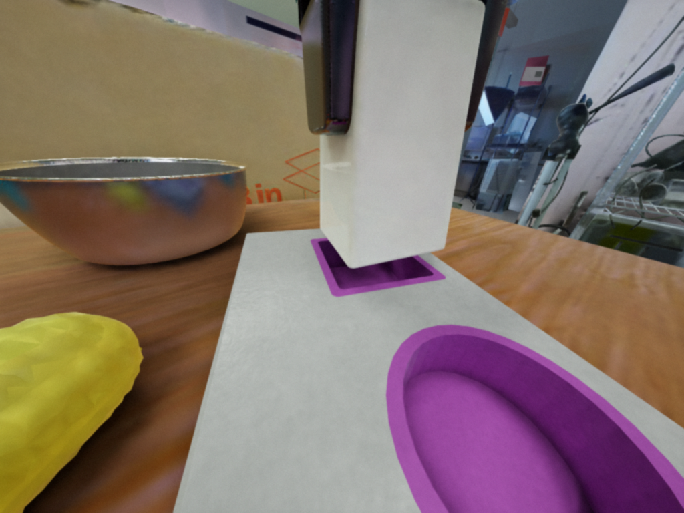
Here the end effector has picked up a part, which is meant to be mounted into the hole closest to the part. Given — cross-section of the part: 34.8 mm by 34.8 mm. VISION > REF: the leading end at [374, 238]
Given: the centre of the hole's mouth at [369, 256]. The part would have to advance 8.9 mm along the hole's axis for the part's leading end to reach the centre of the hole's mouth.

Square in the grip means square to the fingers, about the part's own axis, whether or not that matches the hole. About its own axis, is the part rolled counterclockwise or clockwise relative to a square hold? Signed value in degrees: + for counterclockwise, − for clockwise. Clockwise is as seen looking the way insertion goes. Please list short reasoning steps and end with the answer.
Across its leading end, its midline runs from [331, 245] to [413, 232]
Square in the fingers, that would run from [331, 245] to [413, 232]
So it's rolled about 0°
=> 0
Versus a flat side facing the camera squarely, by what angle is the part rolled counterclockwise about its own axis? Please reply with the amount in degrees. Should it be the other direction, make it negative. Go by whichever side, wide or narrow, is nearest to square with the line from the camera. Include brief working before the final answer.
Across its leading end, its midline runs from [331, 245] to [413, 232]
Square to the camera, that would run from [330, 235] to [422, 241]
So it's rolled about 30° counterclockwise
=> 30
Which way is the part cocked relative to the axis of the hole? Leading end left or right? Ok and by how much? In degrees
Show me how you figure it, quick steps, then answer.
Leading end at [374, 238]
50 mm back along its center line: [388, 60]
If it were straight, that would be at [400, 60]
The difference has a component of 12.2 px left
At about 3.94 px/mm, that's 12.2 / 3.94 = 3.1 mm
Its back end leans asin(3.1 / 50) = 4° that way, so its leading end points right
=> right, 4 degrees
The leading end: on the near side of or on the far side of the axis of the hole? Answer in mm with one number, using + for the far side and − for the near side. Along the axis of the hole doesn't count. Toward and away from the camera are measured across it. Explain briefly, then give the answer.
Leading end at [374, 238], hole at [369, 256]
Gap along the axis ≈ 8.9 mm
Pushed straight in, it lands at [372, 258]
Its miss has a component of 2.1 px to the near side
Scale that way ≈ 1.17 px/mm
Offset = 2.1 / 1.17 = 1.8 mm
=> -1.8
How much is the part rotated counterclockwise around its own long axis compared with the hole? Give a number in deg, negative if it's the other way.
3
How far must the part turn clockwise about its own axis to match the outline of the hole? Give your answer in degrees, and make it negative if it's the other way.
3
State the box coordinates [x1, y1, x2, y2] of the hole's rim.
[317, 235, 435, 289]
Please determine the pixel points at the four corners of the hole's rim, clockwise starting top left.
[317, 241], [386, 235], [435, 274], [339, 289]
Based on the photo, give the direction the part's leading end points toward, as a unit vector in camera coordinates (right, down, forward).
[0.01, 0.87, 0.49]
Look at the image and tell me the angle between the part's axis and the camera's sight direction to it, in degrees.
66 degrees
